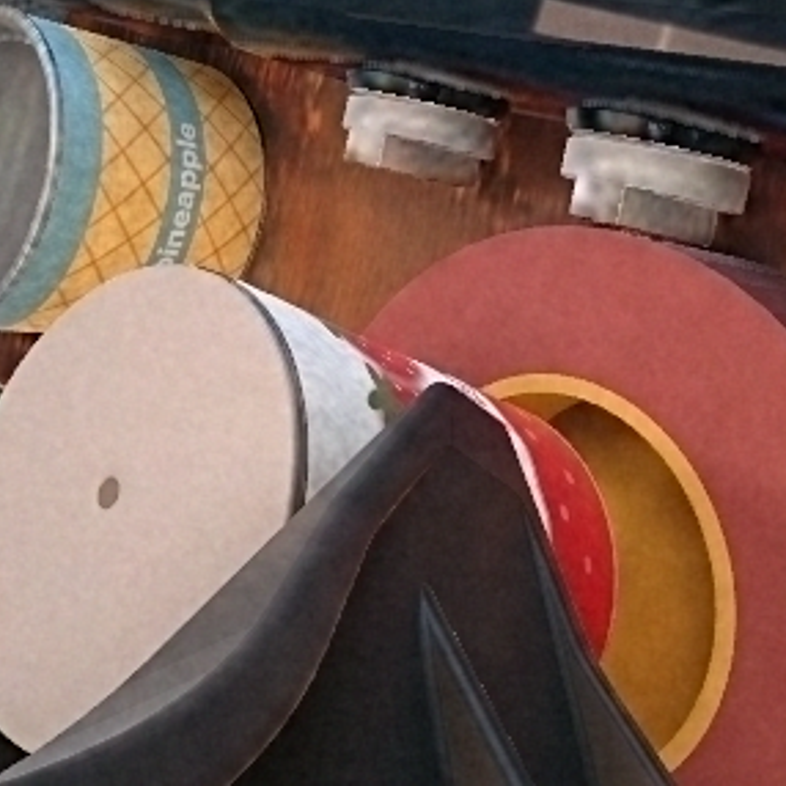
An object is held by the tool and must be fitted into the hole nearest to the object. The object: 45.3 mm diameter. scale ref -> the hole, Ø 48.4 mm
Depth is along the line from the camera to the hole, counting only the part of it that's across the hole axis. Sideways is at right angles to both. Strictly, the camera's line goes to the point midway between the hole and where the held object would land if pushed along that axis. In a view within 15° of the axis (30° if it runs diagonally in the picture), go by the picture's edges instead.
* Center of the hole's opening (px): [544, 578]
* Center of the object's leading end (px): [461, 576]
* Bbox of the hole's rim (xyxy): [405, 393, 715, 781]
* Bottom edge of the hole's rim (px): [586, 781]
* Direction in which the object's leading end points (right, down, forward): [0.58, 0.40, 0.71]
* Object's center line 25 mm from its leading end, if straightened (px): [329, 599]
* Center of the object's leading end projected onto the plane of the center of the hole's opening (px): [509, 568]
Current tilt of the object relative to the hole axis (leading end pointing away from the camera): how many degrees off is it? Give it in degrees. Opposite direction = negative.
+7
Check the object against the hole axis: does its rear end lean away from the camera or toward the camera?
Toward
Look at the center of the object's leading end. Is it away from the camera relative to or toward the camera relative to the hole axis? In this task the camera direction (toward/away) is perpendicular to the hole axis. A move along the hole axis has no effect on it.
Away
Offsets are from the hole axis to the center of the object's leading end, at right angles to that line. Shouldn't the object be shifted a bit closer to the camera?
Yes
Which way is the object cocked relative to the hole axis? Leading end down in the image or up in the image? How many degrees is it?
12° down
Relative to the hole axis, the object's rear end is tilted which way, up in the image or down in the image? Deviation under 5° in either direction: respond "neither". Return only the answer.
Up
